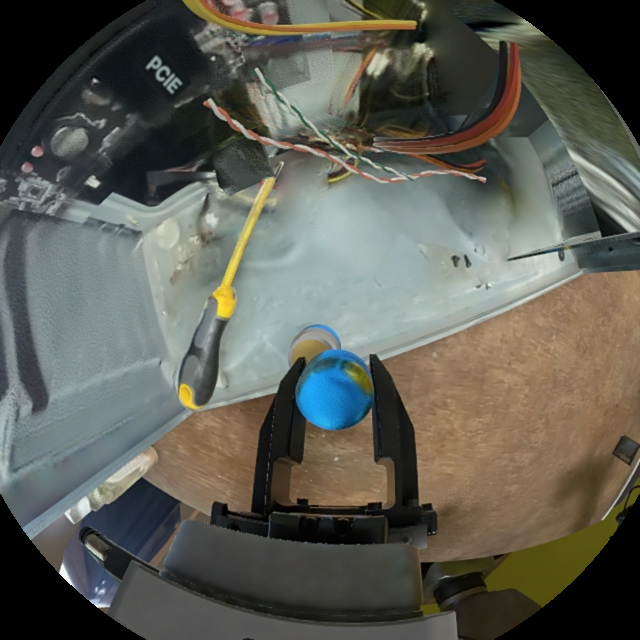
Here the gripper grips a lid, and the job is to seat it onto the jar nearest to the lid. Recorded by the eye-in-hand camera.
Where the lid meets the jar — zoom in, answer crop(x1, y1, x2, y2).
crop(240, 300, 390, 450)
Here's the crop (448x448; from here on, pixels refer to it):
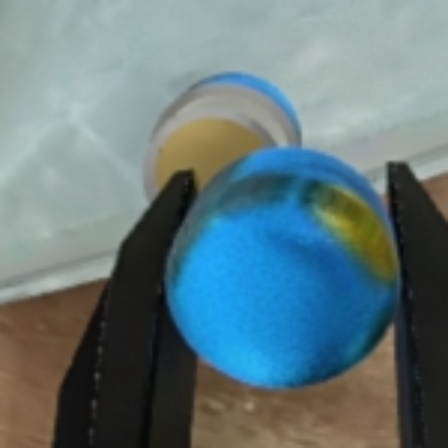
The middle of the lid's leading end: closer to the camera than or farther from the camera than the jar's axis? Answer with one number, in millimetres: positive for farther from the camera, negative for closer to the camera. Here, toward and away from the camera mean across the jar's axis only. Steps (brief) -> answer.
Leading end at (288, 244), jar at (213, 178)
Gap along the axis ≈ 18.8 mm
Pushed straight on, it lands at (291, 211)
Its miss has a component of 10.8 px farther from the camera
Scale that way ≈ 5.19 px/mm
Offset = 10.8 / 5.19 = 2.1 mm
Answer: 2.1
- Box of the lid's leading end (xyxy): [187, 145, 392, 333]
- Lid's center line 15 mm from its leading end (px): (282, 284)
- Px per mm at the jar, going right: 5.4
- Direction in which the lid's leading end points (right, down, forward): [0.12, -0.15, 0.98]
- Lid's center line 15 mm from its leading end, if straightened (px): (285, 278)
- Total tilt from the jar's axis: 4 degrees
